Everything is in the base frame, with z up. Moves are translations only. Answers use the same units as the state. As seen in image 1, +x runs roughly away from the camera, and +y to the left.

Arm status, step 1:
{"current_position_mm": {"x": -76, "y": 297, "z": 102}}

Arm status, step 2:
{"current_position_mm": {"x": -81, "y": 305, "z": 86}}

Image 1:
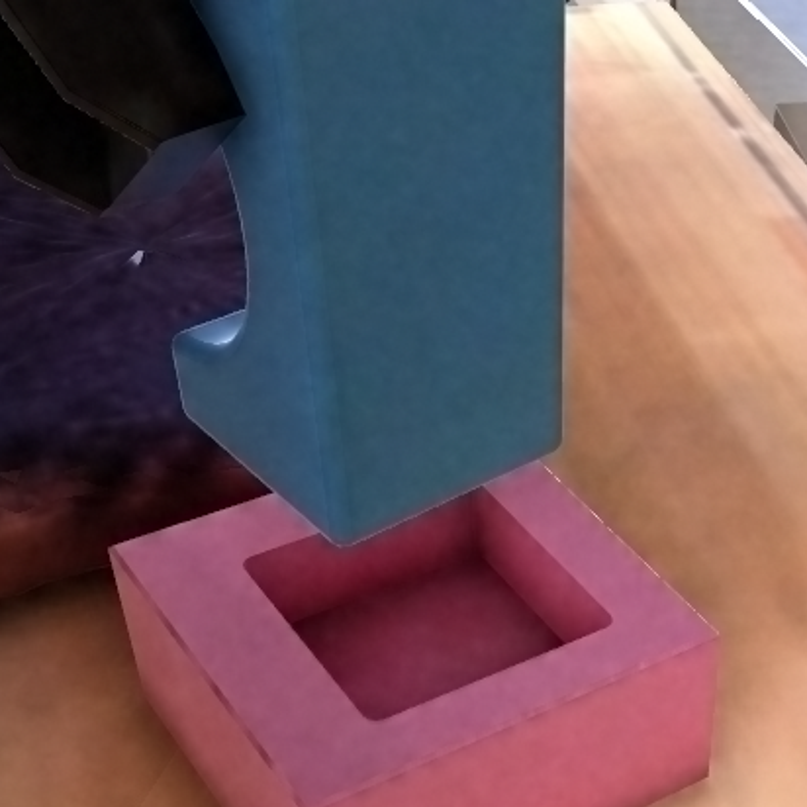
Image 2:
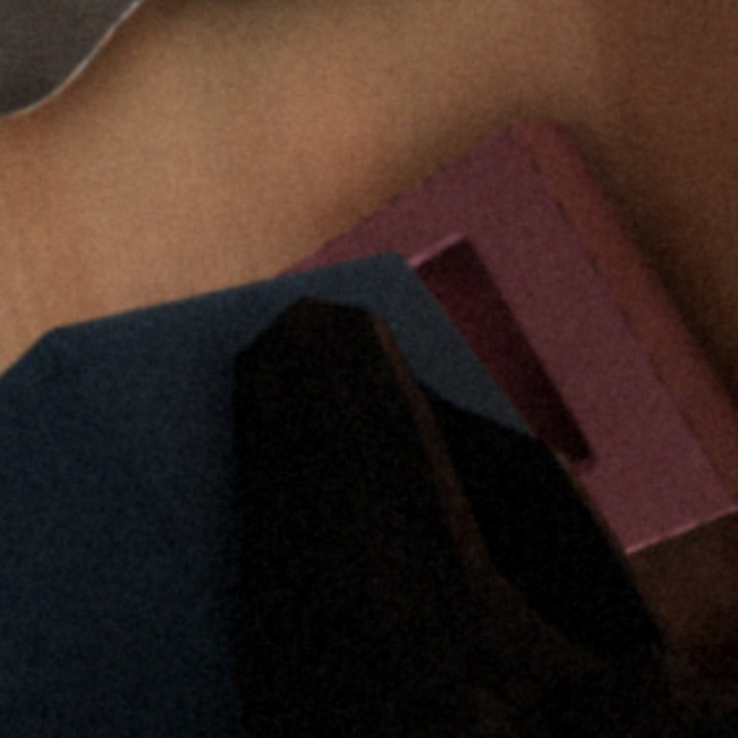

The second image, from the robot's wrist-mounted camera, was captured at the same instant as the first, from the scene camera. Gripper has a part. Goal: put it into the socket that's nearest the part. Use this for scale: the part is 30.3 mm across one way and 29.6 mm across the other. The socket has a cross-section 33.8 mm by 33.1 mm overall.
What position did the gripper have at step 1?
{"x": -76, "y": 297, "z": 102}
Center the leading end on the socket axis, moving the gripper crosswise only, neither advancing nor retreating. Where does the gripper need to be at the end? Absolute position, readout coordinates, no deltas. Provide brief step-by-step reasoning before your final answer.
Now at {"x": -81, "y": 305, "z": 86}
Move by {"x": 2, "y": -4, "z": 0}
x: -81 + 2 = -79
y: 305 - 4 = 301
z: 86 + 0 = 86
Answer: {"x": -79, "y": 301, "z": 86}
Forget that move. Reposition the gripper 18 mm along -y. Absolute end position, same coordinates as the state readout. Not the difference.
{"x": -81, "y": 287, "z": 86}
